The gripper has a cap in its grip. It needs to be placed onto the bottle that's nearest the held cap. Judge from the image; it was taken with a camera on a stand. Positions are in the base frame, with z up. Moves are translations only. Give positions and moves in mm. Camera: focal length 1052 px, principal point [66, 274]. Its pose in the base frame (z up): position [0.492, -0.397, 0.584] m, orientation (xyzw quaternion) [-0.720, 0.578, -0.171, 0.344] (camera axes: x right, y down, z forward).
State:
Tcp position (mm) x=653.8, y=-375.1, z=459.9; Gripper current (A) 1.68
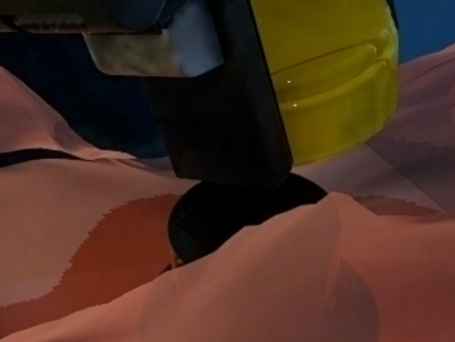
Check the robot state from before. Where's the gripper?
x=653.8, y=-375.1, z=459.9
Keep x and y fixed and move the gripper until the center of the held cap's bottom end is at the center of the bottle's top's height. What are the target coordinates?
x=653.8, y=-375.1, z=443.4
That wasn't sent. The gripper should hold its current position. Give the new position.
x=653.8, y=-375.1, z=459.9
